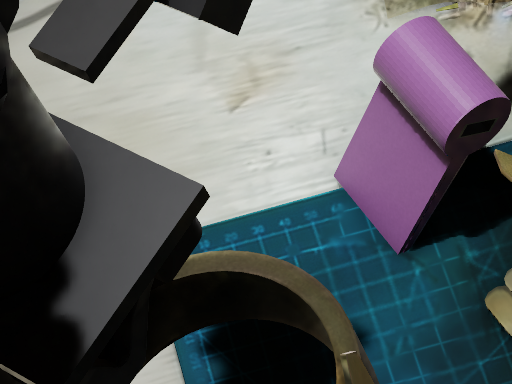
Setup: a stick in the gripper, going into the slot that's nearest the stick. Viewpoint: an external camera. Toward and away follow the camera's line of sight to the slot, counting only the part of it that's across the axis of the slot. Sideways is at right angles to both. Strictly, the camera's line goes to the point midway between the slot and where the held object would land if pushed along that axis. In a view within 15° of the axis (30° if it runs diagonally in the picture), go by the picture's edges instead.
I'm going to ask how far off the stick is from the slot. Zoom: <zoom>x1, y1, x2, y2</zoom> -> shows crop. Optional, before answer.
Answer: <zoom>412, 90, 512, 190</zoom>
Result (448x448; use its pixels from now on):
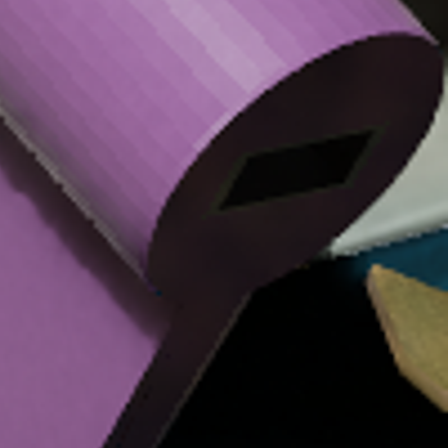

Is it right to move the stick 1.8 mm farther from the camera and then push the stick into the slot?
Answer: Not yet. That move goes the wrong way. Swing the stick's back end 6 deg left and 3 deg farther from the camera, pivoting on its leading end. Roll it 11 deg clockwise, as seen from its back end. Shift the stick 1.8 mm closer to the camera. Then slide it straight in.

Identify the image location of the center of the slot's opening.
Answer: (296, 169)

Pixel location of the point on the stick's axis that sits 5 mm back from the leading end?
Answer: (415, 313)

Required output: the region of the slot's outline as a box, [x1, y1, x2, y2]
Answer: [217, 129, 375, 210]

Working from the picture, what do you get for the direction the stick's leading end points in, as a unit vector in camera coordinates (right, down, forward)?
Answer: [-0.59, -0.59, 0.54]

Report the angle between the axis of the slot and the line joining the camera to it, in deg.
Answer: 64

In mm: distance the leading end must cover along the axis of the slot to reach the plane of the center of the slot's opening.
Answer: 10.0 mm

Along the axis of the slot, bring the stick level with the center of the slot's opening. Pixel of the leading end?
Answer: (293, 186)

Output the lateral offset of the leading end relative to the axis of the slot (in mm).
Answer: 2.1
